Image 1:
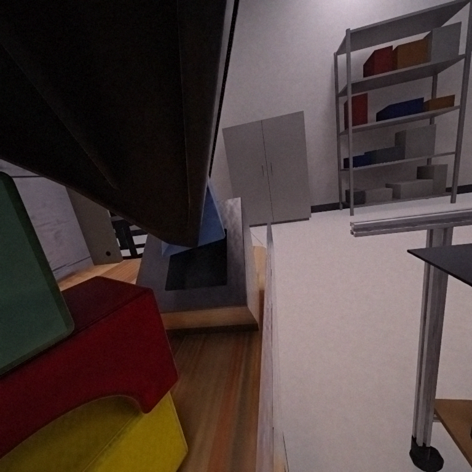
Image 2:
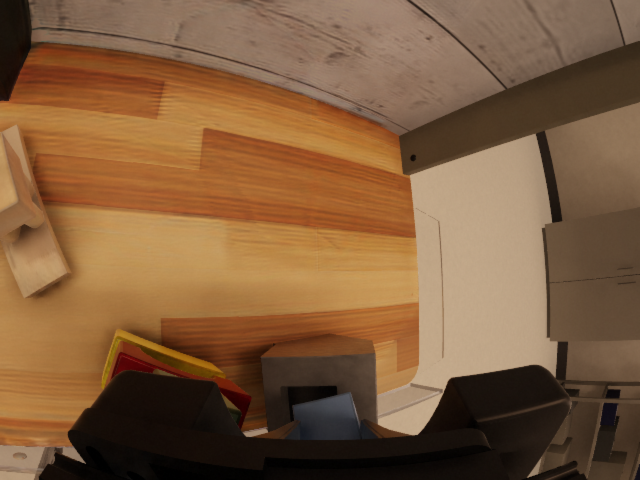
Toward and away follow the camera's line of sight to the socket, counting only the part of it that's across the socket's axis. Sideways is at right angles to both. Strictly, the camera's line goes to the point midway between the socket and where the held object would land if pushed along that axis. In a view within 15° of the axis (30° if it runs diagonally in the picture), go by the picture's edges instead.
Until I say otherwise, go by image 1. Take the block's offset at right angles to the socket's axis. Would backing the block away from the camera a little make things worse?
Yes
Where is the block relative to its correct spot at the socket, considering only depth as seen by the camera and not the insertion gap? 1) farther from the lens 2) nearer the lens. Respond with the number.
1
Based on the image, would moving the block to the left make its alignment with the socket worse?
No
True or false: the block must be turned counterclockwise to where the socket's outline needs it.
False
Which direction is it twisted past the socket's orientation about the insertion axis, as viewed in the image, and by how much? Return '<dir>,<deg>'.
counterclockwise,12
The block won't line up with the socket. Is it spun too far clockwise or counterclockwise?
It's spun 12° too far counterclockwise.
